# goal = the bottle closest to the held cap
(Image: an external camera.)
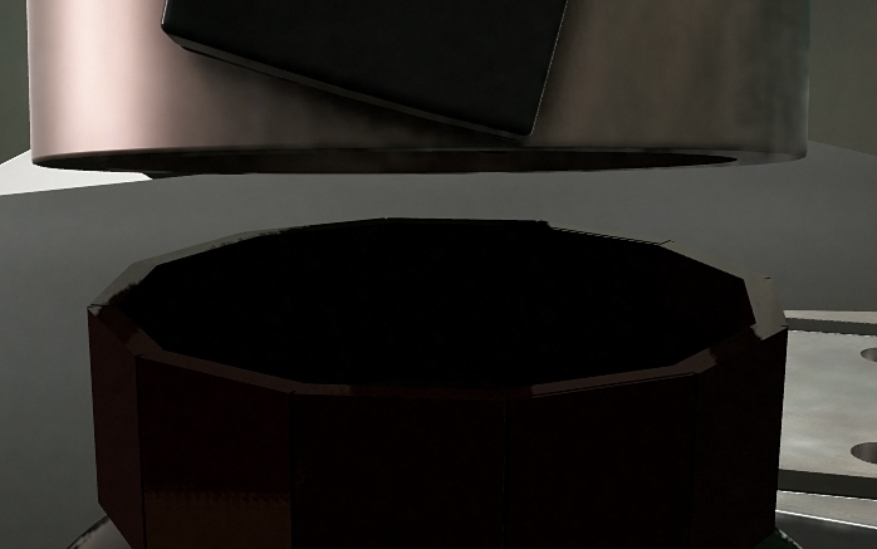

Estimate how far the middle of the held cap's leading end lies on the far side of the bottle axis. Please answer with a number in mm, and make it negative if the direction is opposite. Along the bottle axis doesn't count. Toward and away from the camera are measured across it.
5.6
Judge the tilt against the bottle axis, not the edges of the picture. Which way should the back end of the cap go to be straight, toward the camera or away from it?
Toward the camera, by 12.8°.
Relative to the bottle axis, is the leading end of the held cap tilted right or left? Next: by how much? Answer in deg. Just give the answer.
Right, 0.3 deg
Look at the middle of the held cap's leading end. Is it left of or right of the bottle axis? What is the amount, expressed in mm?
Left, 1.5 mm
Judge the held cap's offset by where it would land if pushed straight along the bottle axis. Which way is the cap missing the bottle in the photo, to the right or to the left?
It's missing it to the left.
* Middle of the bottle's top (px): (435, 290)
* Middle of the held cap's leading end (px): (414, 164)
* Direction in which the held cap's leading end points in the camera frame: [0.01, 1.00, 0.09]
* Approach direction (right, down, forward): [0.02, 0.95, 0.31]
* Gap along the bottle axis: 7.9 mm
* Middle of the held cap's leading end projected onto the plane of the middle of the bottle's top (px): (414, 270)
